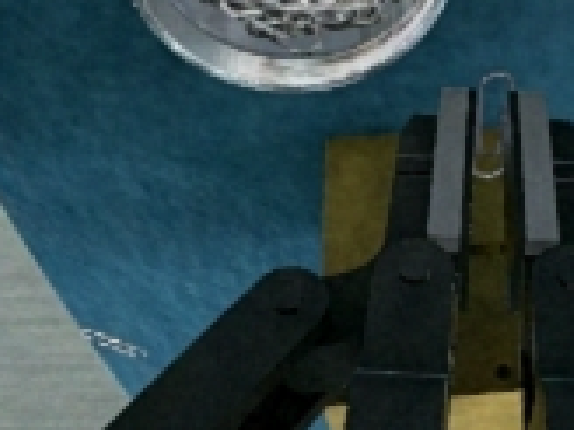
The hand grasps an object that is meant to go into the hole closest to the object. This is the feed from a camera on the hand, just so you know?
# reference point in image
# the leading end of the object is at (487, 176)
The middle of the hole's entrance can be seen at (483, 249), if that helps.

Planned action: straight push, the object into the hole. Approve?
Yes. It's lined up and straight, so push it straight in.
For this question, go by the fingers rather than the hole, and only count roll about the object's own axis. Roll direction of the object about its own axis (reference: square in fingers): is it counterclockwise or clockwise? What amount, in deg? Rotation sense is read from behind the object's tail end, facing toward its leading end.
Can't tell exactly from this view: somewhere between 16° clockwise and 17° counterclockwise. A closer look or another angle would help.
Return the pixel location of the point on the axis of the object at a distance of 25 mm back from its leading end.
(493, 88)
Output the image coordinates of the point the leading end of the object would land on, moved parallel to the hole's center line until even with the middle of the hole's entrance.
(482, 248)
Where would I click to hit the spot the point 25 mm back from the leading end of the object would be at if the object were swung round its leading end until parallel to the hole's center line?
(494, 85)
